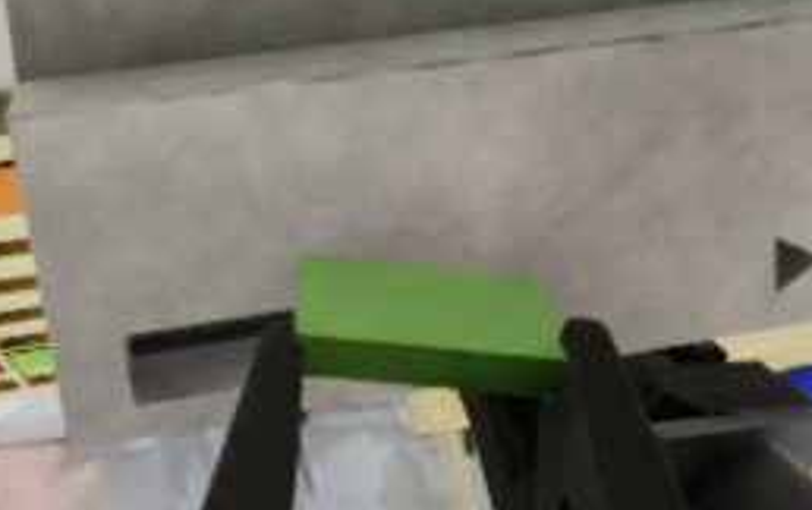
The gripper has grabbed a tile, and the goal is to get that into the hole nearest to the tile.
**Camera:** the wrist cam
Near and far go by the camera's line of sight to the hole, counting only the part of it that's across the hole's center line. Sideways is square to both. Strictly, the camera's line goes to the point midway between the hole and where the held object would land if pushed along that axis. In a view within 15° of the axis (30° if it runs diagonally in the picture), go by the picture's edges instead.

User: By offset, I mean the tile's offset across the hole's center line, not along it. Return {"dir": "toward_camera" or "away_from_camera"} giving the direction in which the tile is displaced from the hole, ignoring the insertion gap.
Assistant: {"dir": "toward_camera"}
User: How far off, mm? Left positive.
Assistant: -18 mm
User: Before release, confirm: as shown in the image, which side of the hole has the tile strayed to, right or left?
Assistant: Right
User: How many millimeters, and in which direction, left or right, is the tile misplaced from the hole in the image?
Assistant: 18 mm, right
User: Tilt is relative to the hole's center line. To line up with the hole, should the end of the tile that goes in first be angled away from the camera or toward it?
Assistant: toward
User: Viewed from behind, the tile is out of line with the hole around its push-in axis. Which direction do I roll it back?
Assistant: Counterclockwise
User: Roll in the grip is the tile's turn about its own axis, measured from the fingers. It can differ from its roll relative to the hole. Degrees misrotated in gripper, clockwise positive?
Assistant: +2°
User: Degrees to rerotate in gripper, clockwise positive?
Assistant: -2°
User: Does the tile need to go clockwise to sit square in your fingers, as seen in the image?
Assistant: No
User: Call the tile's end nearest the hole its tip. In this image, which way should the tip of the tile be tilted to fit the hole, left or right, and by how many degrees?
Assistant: Left, 8 degrees
